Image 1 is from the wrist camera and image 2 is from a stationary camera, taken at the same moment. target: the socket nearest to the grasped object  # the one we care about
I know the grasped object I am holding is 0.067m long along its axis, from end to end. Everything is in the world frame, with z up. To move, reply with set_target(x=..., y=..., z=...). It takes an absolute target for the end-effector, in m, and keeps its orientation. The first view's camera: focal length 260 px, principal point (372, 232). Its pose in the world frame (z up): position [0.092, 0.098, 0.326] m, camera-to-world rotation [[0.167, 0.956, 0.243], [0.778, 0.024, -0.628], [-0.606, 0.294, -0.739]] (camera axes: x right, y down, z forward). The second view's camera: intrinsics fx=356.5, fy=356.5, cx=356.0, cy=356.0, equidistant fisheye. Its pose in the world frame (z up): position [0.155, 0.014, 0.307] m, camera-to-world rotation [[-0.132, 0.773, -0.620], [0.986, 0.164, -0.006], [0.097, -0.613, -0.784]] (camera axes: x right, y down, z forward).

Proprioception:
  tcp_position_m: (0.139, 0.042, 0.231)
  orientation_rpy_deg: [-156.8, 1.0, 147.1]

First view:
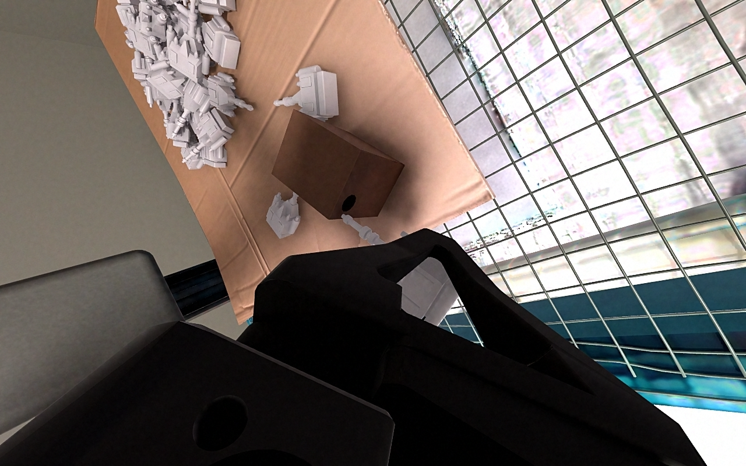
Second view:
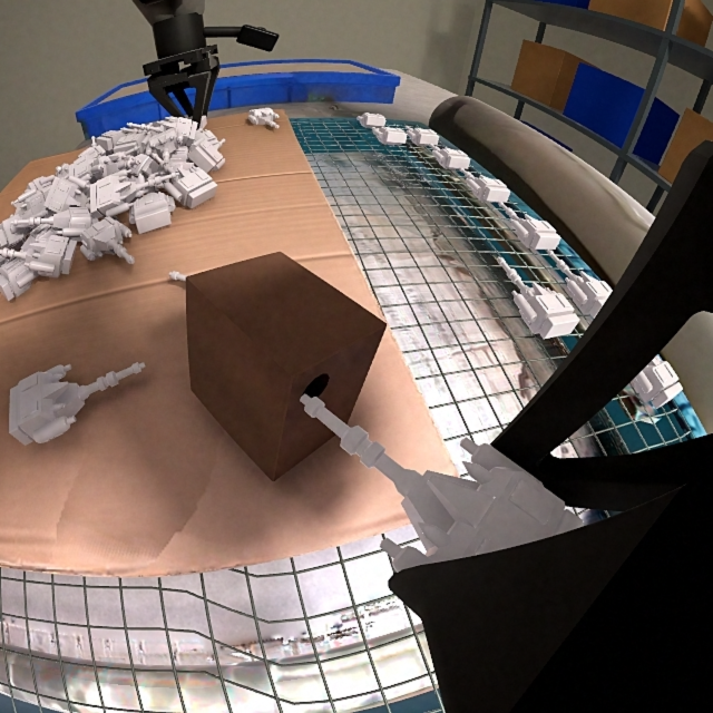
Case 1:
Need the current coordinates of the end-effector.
(0.139, 0.042, 0.231)
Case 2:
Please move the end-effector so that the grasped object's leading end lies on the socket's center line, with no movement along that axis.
set_target(x=0.134, y=0.045, z=0.227)
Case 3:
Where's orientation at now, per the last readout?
[-156.8, 1.0, 147.1]
